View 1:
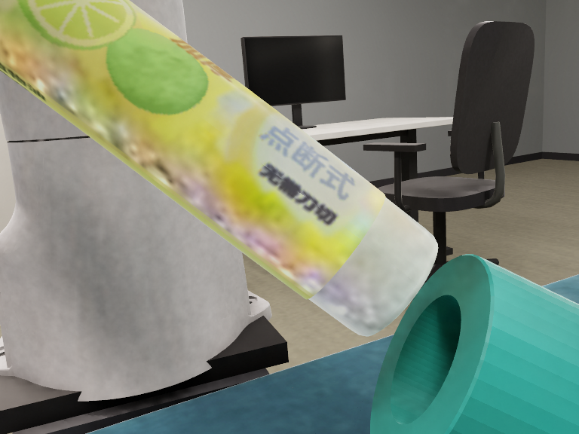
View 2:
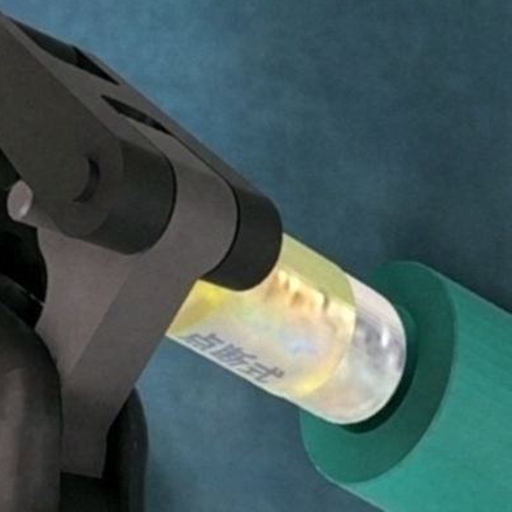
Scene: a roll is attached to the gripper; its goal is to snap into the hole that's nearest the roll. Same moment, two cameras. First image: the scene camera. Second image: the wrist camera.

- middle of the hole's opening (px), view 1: [422, 357]
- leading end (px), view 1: [399, 287]
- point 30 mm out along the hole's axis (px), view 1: [328, 313]
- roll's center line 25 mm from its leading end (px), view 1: [330, 235]
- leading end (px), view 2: [353, 356]
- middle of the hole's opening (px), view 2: [369, 365]
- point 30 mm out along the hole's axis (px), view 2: [280, 314]
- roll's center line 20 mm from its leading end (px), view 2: [298, 325]
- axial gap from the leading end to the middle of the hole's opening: 14.5 mm
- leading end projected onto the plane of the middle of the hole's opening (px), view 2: [399, 383]
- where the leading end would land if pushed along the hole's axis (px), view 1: [444, 309]
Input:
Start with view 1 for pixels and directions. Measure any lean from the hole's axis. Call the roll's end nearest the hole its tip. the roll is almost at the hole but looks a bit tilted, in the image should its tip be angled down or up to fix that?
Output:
its tip should be angled up.
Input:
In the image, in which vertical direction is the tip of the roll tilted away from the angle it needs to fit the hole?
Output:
Down
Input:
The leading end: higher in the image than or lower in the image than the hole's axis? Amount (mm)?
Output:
15.1 mm higher
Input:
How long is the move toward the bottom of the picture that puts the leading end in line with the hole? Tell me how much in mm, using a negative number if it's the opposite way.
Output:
15.1
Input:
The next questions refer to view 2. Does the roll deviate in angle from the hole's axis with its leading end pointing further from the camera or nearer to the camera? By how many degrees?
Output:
12 degrees further
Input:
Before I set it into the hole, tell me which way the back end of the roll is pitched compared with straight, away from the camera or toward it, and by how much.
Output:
Toward the camera by 12°
